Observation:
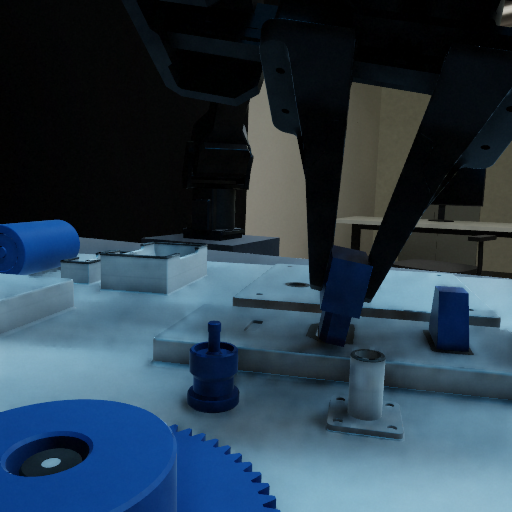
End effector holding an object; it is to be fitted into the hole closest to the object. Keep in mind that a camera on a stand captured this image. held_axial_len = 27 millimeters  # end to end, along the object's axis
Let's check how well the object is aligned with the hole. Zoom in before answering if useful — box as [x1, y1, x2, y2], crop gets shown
[230, 240, 410, 420]
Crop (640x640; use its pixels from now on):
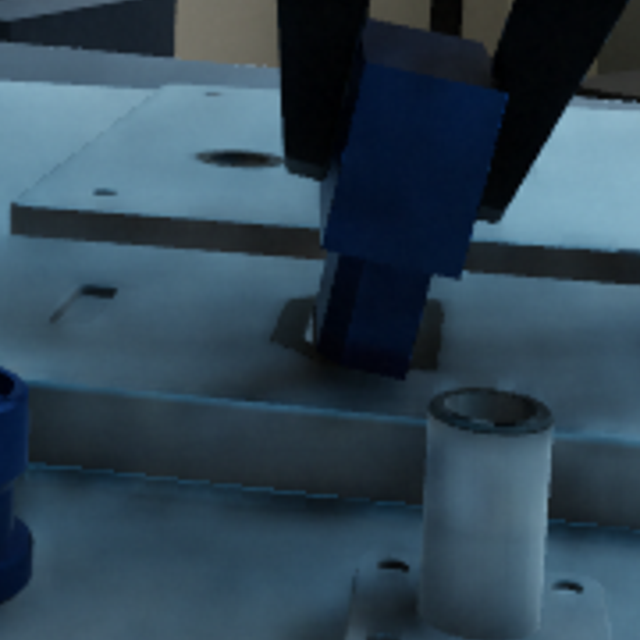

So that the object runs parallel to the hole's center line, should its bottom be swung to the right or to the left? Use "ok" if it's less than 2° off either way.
Right

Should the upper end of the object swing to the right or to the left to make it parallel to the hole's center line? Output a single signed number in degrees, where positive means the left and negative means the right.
10
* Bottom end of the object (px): (357, 335)

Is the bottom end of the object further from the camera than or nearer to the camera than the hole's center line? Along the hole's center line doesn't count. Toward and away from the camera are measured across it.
Nearer

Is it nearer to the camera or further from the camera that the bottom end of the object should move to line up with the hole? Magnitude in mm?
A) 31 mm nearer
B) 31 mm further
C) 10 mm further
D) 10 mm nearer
C
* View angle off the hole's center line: 74°

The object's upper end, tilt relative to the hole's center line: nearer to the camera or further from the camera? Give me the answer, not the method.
Nearer

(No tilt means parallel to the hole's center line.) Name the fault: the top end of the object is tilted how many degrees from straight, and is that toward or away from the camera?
4 degrees toward the camera
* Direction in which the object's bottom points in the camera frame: [-0.19, 0.96, 0.22]
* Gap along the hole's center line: 2 mm
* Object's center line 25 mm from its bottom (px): (423, 70)
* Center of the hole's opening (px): (359, 326)
